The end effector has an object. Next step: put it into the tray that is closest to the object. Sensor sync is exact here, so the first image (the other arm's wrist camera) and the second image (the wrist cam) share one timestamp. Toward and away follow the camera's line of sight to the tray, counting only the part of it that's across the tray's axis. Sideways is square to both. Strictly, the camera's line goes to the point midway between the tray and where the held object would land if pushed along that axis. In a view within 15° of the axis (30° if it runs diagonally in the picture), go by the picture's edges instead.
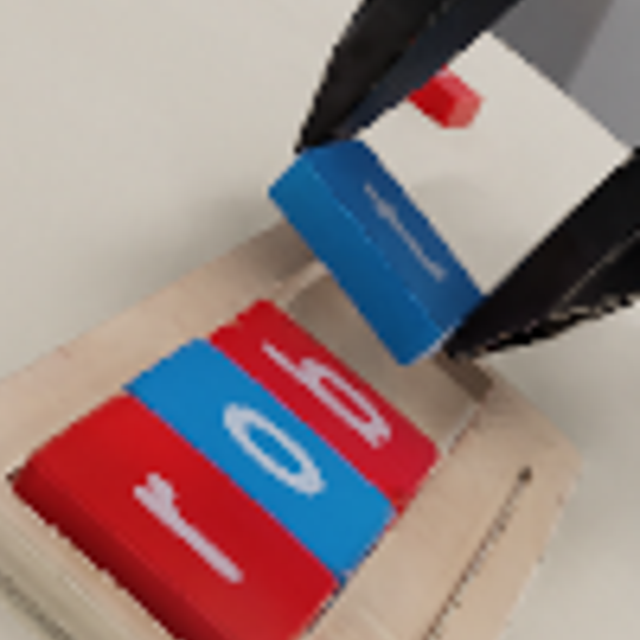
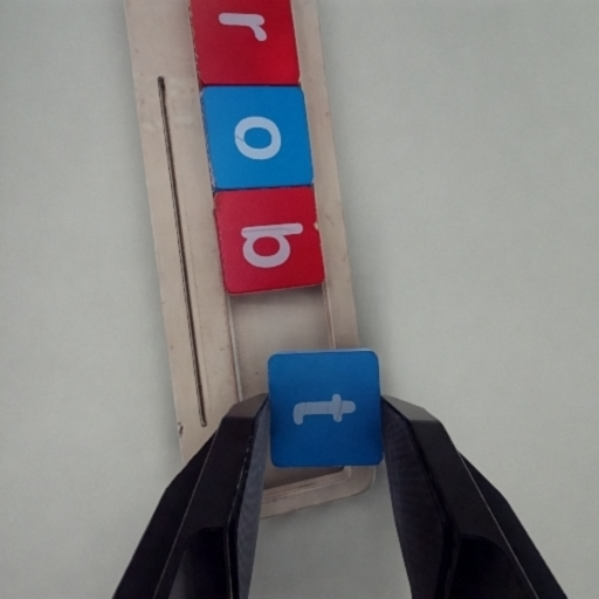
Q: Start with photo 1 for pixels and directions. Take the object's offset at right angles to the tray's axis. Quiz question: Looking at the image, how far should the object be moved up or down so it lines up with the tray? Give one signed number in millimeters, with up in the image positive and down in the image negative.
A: -9 mm
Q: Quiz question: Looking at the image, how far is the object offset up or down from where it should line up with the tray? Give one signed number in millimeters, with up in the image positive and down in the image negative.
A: +9 mm
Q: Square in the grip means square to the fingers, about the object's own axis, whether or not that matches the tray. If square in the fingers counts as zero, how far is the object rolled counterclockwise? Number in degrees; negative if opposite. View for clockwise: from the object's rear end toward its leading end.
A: 4
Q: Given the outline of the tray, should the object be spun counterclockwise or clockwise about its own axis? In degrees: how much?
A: 5 deg counterclockwise
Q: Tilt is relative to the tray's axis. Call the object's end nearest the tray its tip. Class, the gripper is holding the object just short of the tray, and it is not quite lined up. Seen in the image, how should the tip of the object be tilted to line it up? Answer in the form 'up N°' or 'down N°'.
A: down 13°
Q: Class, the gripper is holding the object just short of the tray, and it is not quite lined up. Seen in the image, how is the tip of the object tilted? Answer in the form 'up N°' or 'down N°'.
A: up 13°
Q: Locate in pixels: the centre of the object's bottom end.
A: [364, 266]
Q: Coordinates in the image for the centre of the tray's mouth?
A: [381, 349]
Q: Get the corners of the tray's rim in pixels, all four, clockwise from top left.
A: [241, 314], [340, 245], [497, 381], [428, 478]
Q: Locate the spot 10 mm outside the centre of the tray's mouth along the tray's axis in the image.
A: [412, 298]
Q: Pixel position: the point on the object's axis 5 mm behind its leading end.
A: [384, 246]
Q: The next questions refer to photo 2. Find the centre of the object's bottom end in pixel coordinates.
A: [323, 401]
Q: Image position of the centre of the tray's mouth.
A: [290, 388]
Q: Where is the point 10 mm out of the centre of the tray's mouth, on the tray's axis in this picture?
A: [295, 395]
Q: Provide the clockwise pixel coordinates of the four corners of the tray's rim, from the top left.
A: [225, 292], [325, 280], [351, 478], [252, 502]
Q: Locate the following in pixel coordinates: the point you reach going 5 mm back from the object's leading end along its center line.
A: [324, 405]
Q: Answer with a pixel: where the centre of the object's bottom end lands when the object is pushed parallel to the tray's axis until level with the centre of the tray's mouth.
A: [317, 394]
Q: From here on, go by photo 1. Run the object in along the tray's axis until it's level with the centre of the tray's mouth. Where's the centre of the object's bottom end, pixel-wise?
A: [341, 306]
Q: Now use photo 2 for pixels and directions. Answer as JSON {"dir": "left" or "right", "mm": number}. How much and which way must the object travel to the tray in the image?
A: {"dir": "left", "mm": 9}
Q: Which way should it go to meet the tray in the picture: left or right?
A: Left
